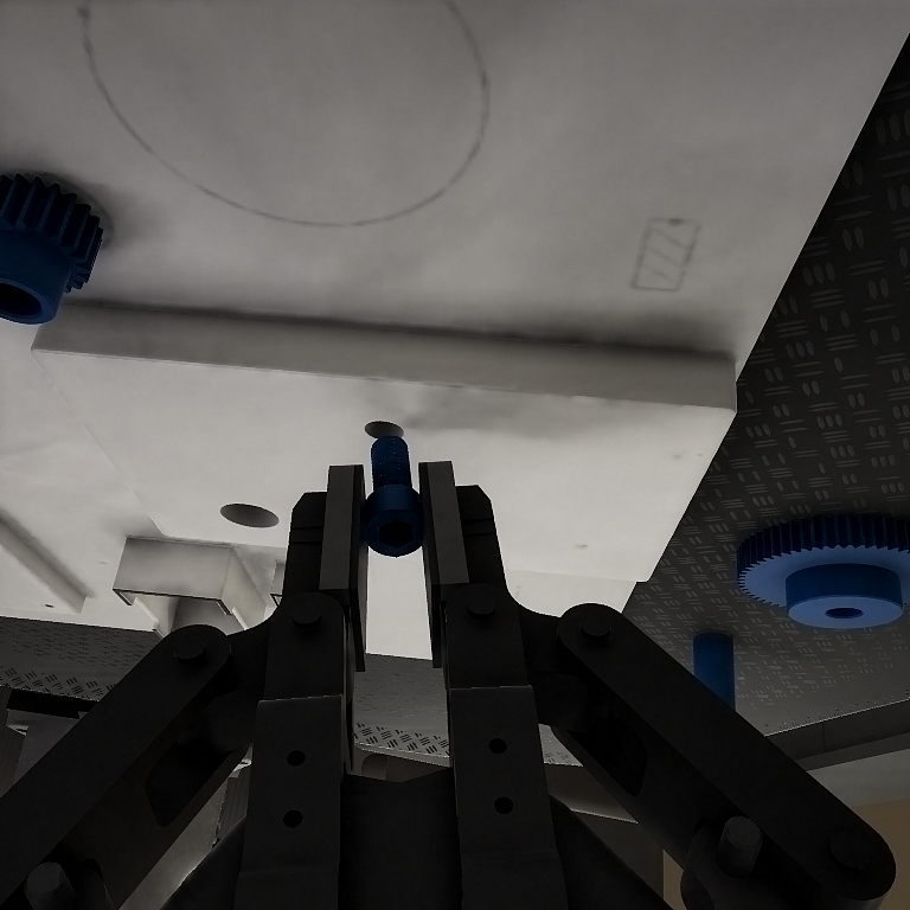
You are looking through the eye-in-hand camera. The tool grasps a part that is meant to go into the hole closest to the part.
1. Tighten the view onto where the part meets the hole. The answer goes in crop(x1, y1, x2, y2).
crop(250, 330, 480, 560)
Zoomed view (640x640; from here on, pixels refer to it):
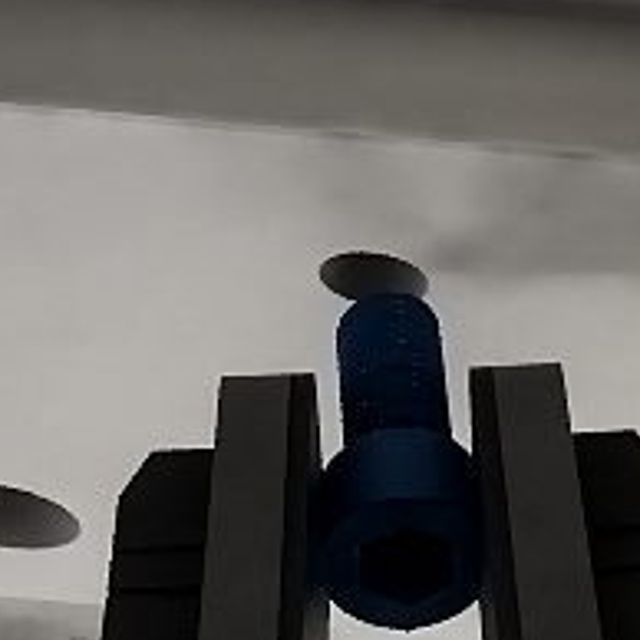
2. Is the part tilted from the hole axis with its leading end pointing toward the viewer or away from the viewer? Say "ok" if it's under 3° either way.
away
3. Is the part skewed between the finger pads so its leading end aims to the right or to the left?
left
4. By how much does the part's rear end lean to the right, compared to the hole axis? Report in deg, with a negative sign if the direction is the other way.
8
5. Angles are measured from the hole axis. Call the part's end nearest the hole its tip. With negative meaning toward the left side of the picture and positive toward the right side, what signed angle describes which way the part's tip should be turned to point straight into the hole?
+8°
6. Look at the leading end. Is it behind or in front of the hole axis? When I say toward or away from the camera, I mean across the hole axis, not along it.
in front
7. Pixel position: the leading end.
(387, 329)
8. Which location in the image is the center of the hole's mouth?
(373, 280)
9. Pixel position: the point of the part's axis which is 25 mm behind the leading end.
(403, 533)
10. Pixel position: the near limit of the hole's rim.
(377, 254)
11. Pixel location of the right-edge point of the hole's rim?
(428, 289)
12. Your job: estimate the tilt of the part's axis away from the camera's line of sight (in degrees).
36°
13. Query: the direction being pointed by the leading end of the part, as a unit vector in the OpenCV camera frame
[-0.10, -0.60, 0.80]
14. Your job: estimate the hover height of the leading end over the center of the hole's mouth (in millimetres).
7 mm
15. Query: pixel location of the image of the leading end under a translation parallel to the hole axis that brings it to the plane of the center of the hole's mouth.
(398, 257)
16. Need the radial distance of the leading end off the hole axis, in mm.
5 mm
